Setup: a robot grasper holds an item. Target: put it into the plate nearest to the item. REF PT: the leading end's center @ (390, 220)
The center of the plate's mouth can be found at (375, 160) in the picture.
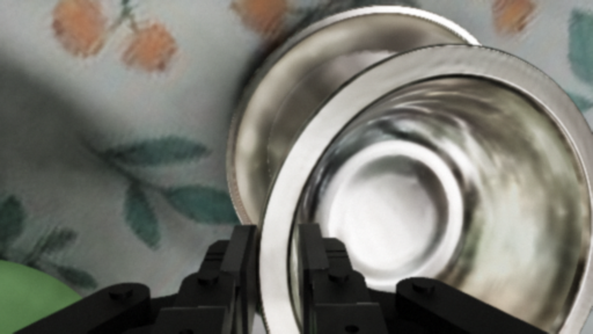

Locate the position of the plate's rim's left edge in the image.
(234, 168)

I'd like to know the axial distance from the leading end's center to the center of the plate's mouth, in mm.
33

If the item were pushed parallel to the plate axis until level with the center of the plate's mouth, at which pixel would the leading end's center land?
(367, 188)

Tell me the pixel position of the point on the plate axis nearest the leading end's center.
(399, 189)

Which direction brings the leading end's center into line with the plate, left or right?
Right

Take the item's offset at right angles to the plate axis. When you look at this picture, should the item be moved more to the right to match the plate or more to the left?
right

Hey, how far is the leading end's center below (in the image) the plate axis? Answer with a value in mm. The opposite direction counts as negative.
+14

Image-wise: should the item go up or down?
Up

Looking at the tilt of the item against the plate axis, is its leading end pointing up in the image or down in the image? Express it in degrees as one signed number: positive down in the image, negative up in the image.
+14

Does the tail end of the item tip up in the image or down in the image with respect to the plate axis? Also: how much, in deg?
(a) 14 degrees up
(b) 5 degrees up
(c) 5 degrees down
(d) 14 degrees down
a

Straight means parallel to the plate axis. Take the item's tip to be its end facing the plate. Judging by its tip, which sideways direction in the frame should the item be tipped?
Right
